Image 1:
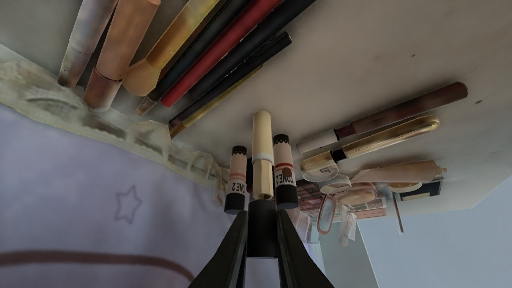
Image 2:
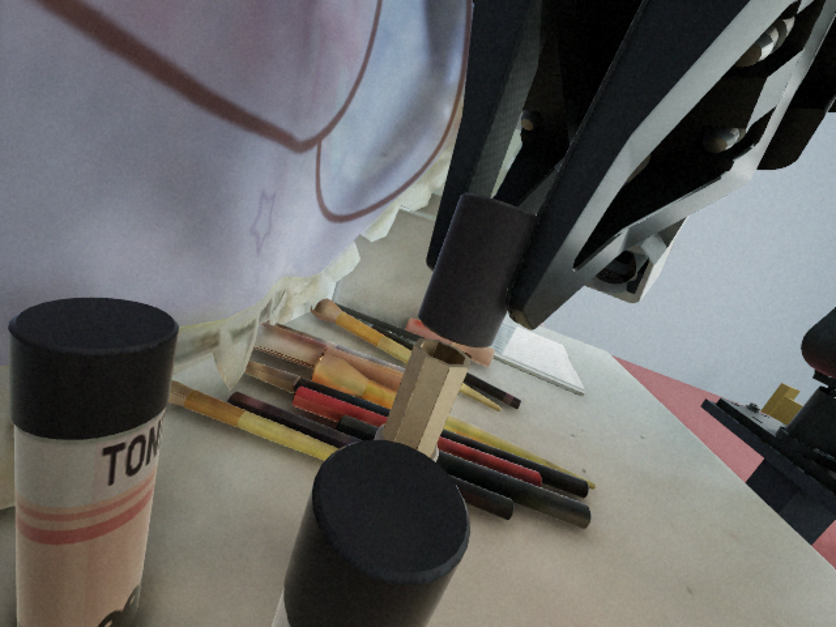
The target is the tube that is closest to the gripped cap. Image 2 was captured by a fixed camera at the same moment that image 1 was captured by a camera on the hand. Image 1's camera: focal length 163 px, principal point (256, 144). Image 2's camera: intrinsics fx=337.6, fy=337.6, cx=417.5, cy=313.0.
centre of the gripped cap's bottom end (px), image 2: (454, 330)
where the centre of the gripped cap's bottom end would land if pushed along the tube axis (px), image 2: (446, 350)
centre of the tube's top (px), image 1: (263, 196)
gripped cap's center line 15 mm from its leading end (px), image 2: (478, 269)
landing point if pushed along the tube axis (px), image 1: (262, 195)
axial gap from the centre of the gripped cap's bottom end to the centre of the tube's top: 5.4 mm
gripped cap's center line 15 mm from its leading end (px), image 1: (262, 229)
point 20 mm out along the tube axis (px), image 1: (263, 229)
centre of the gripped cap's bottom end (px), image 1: (262, 203)
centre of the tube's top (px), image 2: (443, 352)
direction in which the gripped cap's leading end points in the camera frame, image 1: [0.02, -0.79, 0.62]
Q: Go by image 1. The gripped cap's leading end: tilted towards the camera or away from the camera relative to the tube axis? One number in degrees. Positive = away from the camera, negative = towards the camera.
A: 1
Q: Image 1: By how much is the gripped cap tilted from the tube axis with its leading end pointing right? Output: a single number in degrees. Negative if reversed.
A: 0
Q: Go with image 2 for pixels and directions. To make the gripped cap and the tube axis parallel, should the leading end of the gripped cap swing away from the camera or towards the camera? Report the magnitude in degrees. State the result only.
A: 1° away
